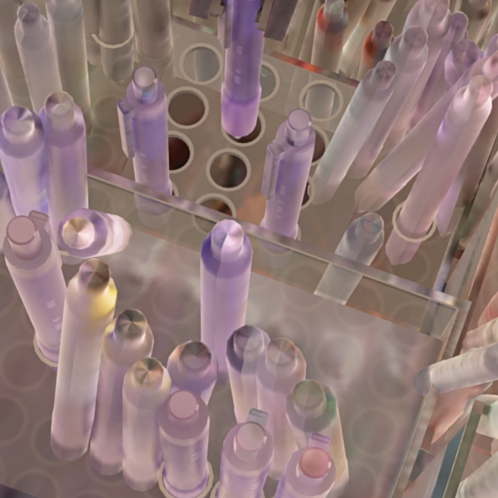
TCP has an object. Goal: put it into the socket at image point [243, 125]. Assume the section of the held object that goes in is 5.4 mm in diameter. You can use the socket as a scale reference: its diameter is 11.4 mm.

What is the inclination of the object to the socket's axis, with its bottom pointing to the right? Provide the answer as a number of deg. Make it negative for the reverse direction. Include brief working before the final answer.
Bottom at (237, 136)
50 mm back along its center line: (241, 83)
If it were straight, that would be at (241, 82)
The difference has a component of 0.2 px to the right
At about 3.6 px/mm, that's 0.2 / 3.6 = 0.1 mm
Its back end leans asin(0.1 / 50) = 0° that way
So: 0
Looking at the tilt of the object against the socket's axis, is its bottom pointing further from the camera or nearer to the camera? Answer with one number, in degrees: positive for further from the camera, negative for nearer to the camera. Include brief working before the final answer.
Bottom at (237, 136)
50 mm back along its center line: (241, 83)
If it were straight, that would be at (241, 82)
The difference has a component of 1.0 px nearer to the camera
At about 3.41 px/mm, that's 1.0 / 3.41 = 0.3 mm
Its back end leans asin(0.3 / 50) = 0° that way
So: 0
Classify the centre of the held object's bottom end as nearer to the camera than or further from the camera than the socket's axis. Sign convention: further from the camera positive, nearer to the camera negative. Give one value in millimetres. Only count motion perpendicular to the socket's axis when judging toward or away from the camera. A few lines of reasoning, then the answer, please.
Bottom at (237, 136), socket at (243, 125)
Gap along the axis ≈ 4.9 mm
Pushed straight in, it lands at (237, 141)
Its miss has a component of 16.4 px nearer to the camera
Scale that way ≈ 3.11 px/mm
Offset = 16.4 / 3.11 = 5.3 mm
So: -5.3
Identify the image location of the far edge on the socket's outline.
(244, 107)
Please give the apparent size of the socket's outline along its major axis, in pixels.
38
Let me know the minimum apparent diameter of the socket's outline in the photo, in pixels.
36
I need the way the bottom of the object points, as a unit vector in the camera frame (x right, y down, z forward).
[-0.05, 0.25, 0.97]
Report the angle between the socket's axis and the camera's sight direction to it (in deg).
18
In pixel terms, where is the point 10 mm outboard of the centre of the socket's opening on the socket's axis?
(244, 114)
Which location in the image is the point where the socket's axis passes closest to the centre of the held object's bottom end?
(243, 120)
